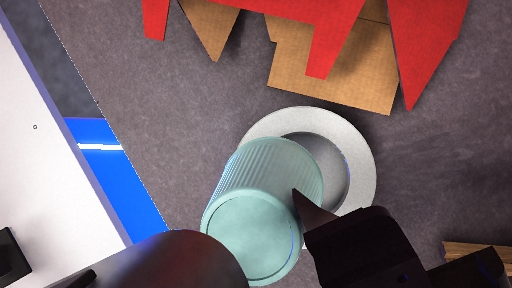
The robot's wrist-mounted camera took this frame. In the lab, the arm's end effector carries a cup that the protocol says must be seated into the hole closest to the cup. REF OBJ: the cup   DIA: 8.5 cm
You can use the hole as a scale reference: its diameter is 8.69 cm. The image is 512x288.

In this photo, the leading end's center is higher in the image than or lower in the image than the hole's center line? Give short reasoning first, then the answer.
Leading end at (272, 186), hole at (301, 178)
Gap along the axis ≈ 33.5 mm
Pushed straight in, it lands at (274, 180)
Its miss has a component of 2.1 px toward the bottom of the picture
Scale that way ≈ 1.07 px/mm
Offset = 2.1 / 1.07 = 2.0 mm
Answer: lower
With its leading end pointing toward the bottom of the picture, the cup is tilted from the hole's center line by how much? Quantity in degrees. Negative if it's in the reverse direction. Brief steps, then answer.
Leading end at (272, 186)
50 mm back along its center line: (263, 205)
If it were straight, that would be at (266, 200)
The difference has a component of 5.1 px toward the bottom of the picture
At about 1.43 px/mm, that's 5.1 / 1.43 = 3.6 mm
Its tail end leans asin(3.6 / 50) = 4° that way, so its leading end points toward the top of the picture
Answer: -4
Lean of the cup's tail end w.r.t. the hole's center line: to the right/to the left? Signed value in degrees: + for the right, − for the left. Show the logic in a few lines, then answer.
Leading end at (272, 186)
50 mm back along its center line: (263, 205)
If it were straight, that would be at (266, 200)
The difference has a component of 2.7 px to the left
At about 1.45 px/mm, that's 2.7 / 1.45 = 1.9 mm
Its tail end leans asin(1.9 / 50) = 2° that way, so its leading end points to the right
Answer: -2
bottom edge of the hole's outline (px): (301, 224)
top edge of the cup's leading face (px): (271, 136)
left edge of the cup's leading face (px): (222, 185)
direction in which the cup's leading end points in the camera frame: [0.16, -0.13, 0.98]
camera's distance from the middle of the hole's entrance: 31.4 cm
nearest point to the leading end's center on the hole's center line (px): (302, 185)
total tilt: 5°
